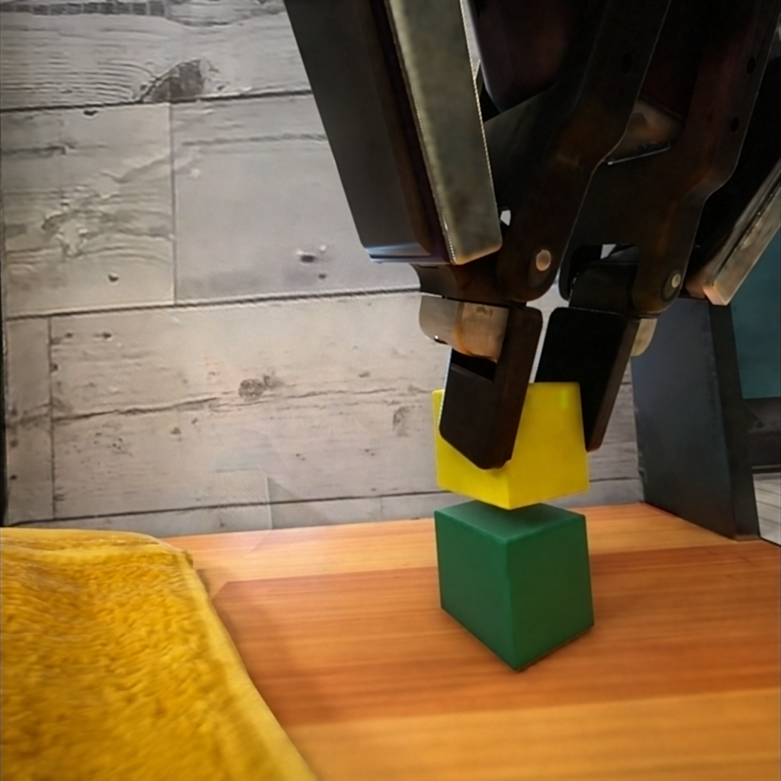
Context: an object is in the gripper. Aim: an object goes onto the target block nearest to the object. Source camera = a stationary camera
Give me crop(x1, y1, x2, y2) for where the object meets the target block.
crop(390, 350, 660, 620)
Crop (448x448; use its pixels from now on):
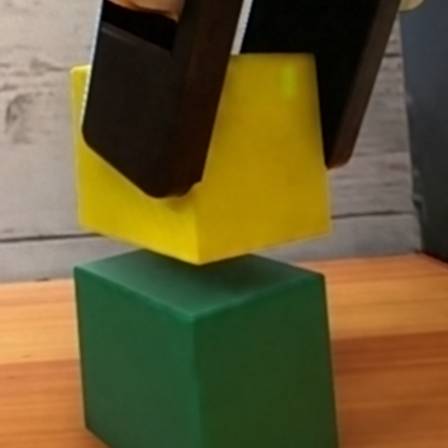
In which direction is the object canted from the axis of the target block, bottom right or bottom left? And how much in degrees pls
0.8° left
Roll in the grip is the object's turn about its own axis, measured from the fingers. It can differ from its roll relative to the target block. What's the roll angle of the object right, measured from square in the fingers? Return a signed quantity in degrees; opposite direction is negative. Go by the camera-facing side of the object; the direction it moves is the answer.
1.4
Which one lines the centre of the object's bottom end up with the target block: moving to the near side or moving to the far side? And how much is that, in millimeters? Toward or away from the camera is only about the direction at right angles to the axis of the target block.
1.2 mm to the near side
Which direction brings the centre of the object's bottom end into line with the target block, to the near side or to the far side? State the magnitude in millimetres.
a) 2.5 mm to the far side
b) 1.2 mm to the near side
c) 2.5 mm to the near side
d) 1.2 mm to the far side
b
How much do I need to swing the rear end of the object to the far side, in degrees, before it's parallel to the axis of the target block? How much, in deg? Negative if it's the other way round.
-2.1
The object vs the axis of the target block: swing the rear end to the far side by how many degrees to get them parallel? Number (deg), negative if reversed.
-2.1
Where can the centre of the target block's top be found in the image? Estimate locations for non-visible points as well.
[190, 268]
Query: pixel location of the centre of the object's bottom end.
[197, 231]
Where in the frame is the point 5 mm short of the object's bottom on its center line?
[195, 201]
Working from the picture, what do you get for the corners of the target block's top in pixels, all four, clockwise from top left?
[70, 264], [190, 234], [328, 272], [191, 319]
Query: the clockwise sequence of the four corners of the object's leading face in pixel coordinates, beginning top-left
[78, 228], [197, 207], [333, 234], [197, 266]
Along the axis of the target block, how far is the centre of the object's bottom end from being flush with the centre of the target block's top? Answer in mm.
6.0 mm
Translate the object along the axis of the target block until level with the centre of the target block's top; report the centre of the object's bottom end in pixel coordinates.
[200, 266]
